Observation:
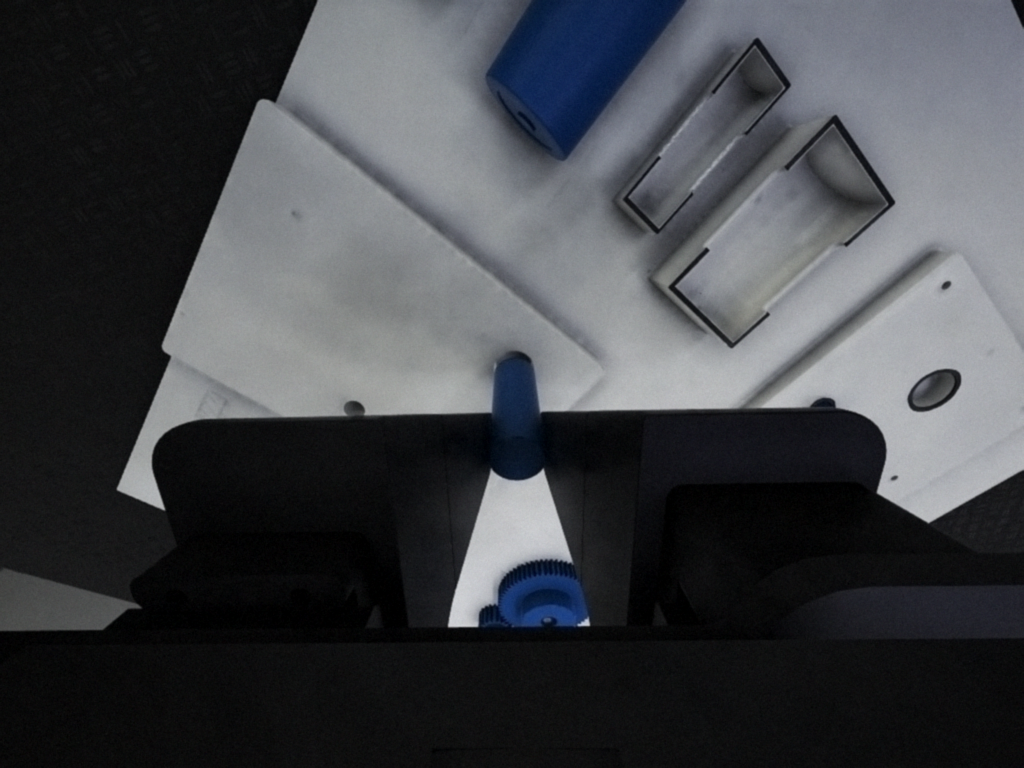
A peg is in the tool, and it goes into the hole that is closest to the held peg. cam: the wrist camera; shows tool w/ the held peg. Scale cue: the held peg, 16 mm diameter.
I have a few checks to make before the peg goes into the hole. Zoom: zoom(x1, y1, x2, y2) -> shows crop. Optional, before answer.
zoom(430, 320, 610, 500)
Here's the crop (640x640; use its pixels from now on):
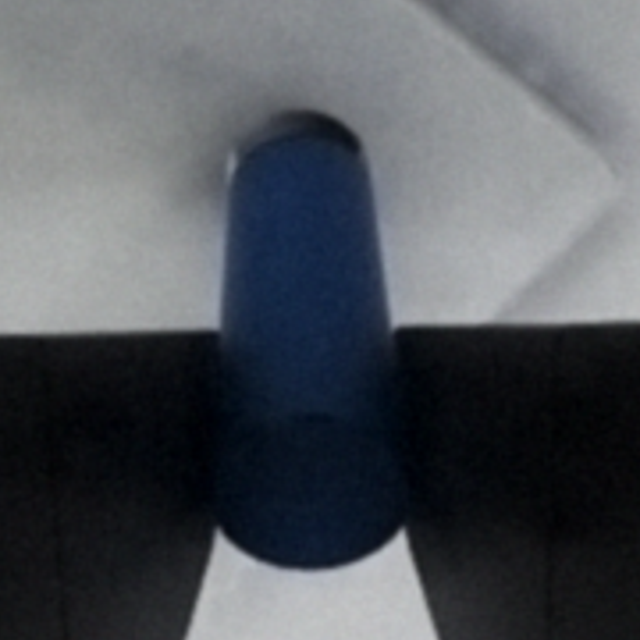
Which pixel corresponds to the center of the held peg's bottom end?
[300, 197]
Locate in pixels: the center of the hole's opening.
[298, 177]
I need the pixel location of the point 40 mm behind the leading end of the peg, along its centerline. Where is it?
[308, 428]
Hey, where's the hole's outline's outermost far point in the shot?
[301, 241]
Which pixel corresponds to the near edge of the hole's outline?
[294, 110]
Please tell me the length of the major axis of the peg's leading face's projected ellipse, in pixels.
145 px
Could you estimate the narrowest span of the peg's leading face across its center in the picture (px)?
127 px
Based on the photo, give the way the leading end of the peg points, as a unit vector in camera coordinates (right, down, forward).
[-0.01, -0.50, 0.87]
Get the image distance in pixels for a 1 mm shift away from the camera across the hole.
7.7
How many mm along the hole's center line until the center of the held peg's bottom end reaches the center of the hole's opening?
10.5 mm
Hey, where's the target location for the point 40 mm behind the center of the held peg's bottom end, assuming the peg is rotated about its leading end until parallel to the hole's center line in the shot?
[311, 402]
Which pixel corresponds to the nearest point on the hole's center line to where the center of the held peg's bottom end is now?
[300, 216]
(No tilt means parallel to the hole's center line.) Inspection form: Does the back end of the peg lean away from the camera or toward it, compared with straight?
The back end leans 4° away from the camera.
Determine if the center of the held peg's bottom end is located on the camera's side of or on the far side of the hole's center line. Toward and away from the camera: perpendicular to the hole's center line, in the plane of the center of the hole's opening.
Camera's side
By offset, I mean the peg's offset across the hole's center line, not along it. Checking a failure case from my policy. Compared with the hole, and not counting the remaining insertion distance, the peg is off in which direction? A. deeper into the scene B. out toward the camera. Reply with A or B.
B
